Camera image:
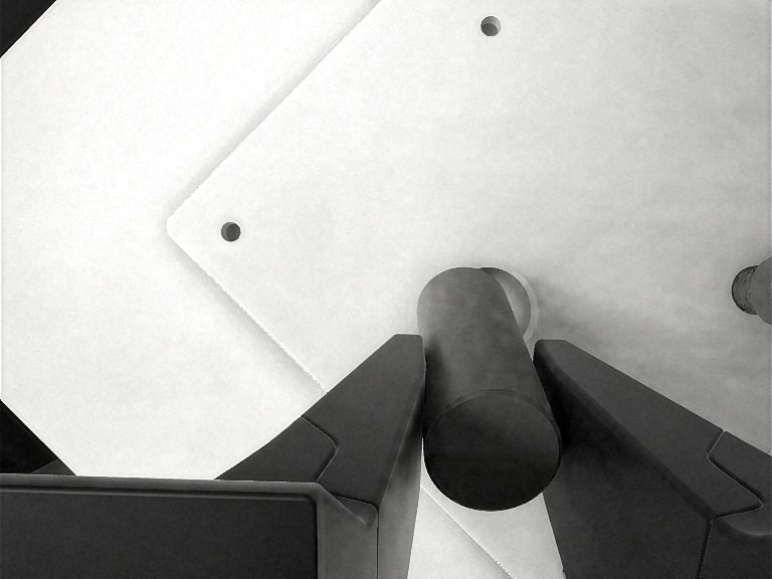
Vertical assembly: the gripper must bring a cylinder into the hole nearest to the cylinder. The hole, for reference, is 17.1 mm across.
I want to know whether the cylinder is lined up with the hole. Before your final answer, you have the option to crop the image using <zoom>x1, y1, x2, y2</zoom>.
<zoom>290, 190, 650, 550</zoom>
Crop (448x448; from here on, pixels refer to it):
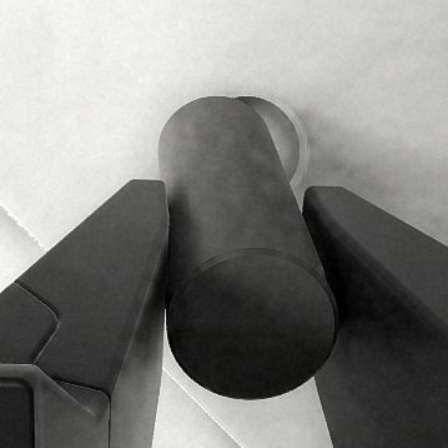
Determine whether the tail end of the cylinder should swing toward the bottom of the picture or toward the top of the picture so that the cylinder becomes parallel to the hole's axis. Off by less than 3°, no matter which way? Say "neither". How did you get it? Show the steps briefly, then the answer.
Leading end at [214, 149]
30 mm back along its center line: [234, 240]
If it were straight, that would be at [236, 161]
The difference has a component of 80.2 px toward the bottom of the picture
At about 9.0 px/mm, that's 80.2 / 9.0 = 8.9 mm
Its tail end leans asin(8.9 / 30) = 17° that way, so its leading end points toward the top of the picture
=> Up
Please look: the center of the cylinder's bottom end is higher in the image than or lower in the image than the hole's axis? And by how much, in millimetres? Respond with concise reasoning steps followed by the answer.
Leading end at [214, 149], hole at [250, 152]
Gap along the axis ≈ 8.7 mm
Pushed straight in, it lands at [210, 147]
Its miss has a component of 5.6 px toward the top of the picture
Scale that way ≈ 6.67 px/mm
Offset = 5.6 / 6.67 = 0.8 mm
=> Higher, 0.8 mm
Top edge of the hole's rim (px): [250, 95]
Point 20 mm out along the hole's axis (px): [268, 160]
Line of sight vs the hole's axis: 7°
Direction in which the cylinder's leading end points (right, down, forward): [0.02, -0.31, 0.95]
